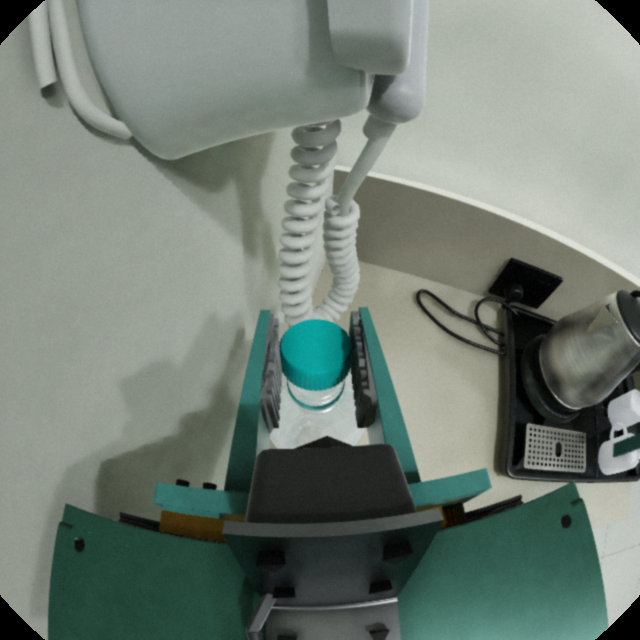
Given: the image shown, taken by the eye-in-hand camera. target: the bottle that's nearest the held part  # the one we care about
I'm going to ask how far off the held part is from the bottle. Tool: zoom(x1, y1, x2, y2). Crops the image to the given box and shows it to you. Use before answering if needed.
zoom(250, 320, 370, 440)
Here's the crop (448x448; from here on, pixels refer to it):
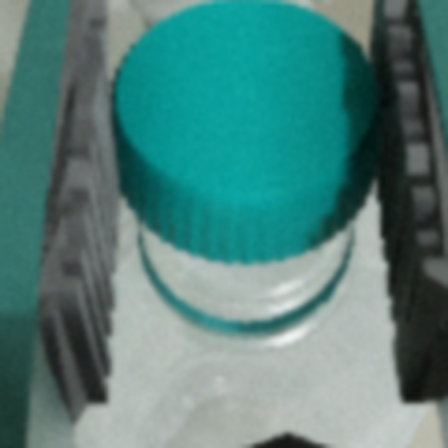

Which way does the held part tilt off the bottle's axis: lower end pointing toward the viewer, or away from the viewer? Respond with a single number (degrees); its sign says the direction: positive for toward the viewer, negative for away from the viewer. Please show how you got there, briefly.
If it were straight, the held part would be seen about 24° from end-on
It's seen about 38° from end-on
Its rear end leans 38 - 24 = 14° away from the viewer, so its lower end points toward the viewer
So: 14

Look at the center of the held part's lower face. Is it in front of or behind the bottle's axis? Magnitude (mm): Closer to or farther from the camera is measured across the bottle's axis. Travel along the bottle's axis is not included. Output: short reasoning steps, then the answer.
Lower end at (246, 153), bottle at (246, 197)
Gap along the axis ≈ 10.2 mm
Pushed straight on, it lands at (245, 184)
Its miss has a component of 13.0 px away from the viewer
Scale that way ≈ 7.2 px/mm
Offset = 13.0 / 7.2 = 1.8 mm
So: behind, 1.8 mm

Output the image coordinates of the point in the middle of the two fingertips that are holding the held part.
(241, 37)

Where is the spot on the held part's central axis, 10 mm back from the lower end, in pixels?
(245, 99)

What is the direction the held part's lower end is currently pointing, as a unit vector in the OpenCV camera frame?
[-0.01, 0.72, 0.70]

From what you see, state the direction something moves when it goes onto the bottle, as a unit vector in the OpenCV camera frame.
[-0.02, 0.52, 0.85]

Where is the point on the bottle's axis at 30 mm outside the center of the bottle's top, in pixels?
(250, 92)

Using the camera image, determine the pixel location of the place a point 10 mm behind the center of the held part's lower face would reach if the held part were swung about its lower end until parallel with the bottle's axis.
(247, 117)

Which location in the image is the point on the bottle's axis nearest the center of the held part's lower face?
(247, 166)
